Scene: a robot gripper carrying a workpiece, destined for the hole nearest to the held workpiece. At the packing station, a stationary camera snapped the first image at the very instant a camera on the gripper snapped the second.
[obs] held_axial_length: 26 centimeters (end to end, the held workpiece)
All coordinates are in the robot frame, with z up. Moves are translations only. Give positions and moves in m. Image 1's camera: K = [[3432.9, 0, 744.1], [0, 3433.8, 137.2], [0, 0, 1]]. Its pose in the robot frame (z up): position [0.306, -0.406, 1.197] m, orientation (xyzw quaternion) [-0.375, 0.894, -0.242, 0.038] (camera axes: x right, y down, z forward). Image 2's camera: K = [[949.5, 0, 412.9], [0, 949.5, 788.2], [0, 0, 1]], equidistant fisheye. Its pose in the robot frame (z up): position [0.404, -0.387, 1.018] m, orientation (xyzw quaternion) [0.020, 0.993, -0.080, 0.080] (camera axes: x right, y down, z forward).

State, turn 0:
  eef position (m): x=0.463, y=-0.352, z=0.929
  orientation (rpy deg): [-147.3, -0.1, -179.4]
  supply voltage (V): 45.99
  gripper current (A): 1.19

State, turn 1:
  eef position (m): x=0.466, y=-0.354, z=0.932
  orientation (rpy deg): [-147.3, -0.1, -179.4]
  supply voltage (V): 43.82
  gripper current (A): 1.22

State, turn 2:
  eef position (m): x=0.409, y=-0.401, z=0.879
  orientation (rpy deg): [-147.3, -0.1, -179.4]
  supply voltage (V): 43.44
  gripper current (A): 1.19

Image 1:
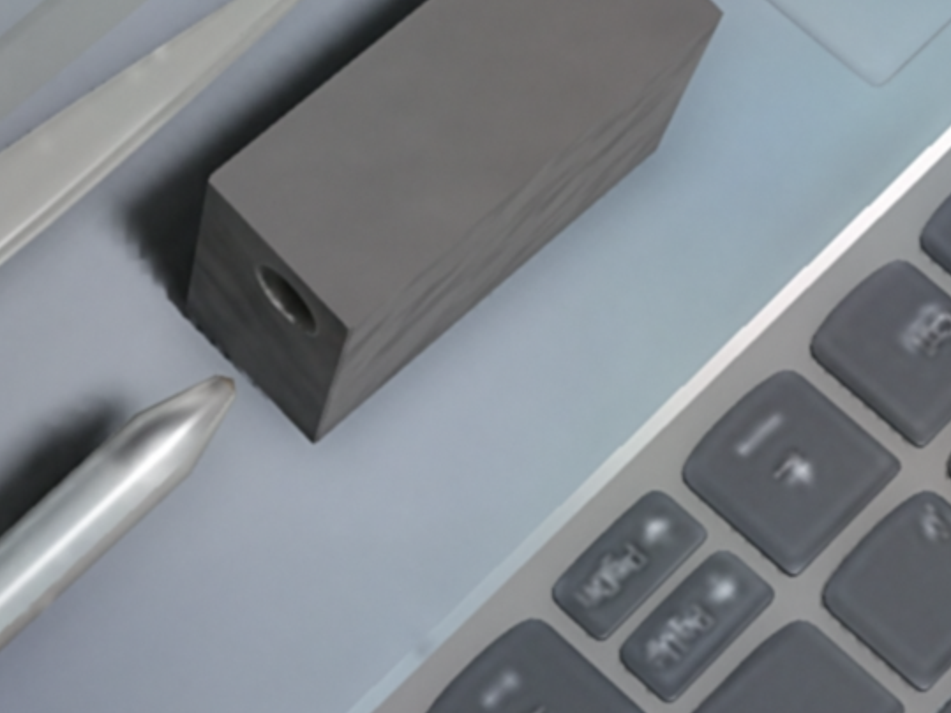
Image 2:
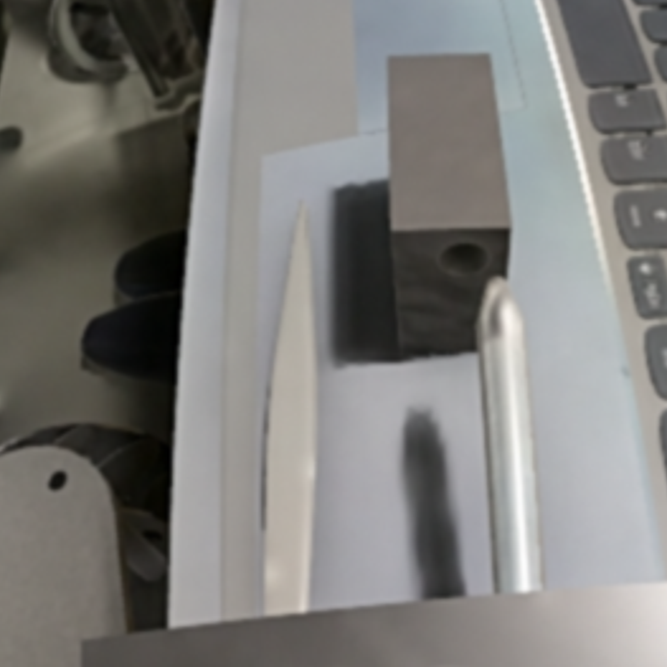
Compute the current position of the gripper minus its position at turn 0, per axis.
x=-0.054, y=-0.049, z=-0.050
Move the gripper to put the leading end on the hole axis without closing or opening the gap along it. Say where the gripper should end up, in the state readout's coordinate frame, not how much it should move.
x=0.415, y=-0.401, z=0.871
